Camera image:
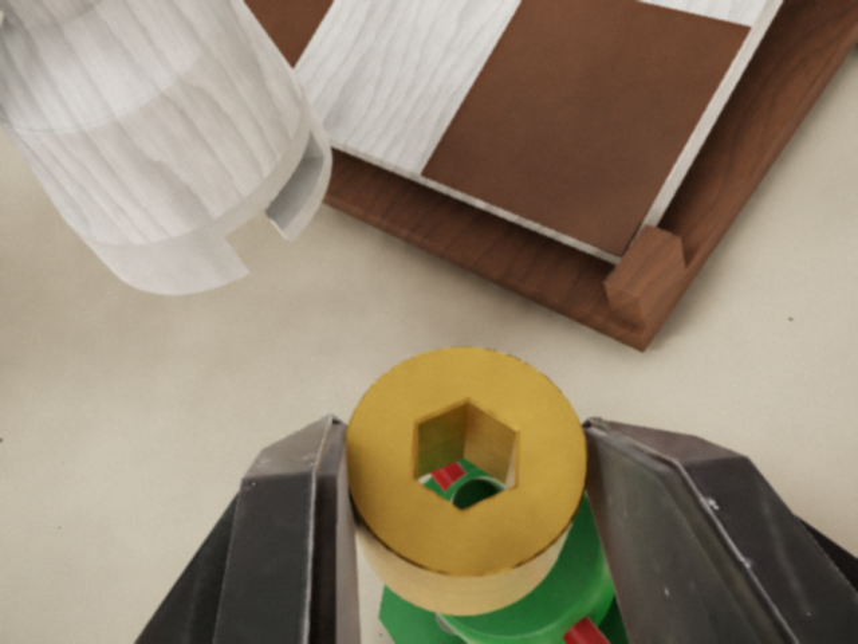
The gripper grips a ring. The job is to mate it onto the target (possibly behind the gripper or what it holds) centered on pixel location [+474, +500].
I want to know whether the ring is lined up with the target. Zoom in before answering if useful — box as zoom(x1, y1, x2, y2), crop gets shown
zoom(250, 284, 610, 644)
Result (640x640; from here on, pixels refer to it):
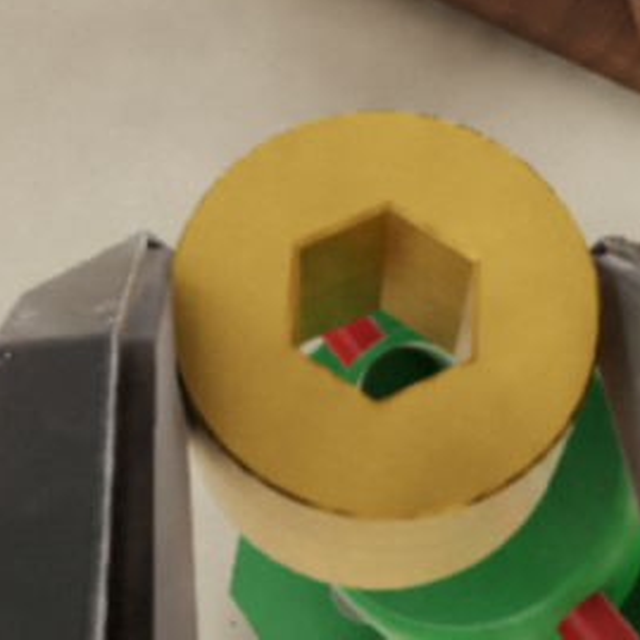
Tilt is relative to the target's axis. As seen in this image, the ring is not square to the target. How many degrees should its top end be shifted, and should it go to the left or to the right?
18 degrees, to the left
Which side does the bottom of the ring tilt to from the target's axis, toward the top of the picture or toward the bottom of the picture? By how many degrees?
Up, 3 degrees
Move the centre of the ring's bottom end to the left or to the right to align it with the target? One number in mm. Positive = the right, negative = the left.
0.4
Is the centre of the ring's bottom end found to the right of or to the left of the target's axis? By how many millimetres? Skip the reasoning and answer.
Left, 0.4 mm
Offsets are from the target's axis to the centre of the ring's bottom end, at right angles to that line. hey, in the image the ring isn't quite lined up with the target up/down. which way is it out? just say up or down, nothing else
down
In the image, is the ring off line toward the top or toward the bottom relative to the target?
Toward the bottom
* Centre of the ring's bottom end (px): (374, 395)
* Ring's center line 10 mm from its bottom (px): (379, 342)
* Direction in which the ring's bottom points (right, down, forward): [0.00, 0.51, 0.86]
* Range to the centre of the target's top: 11.9 cm
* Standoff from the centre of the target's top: 5.4 mm
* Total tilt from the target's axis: 18 degrees
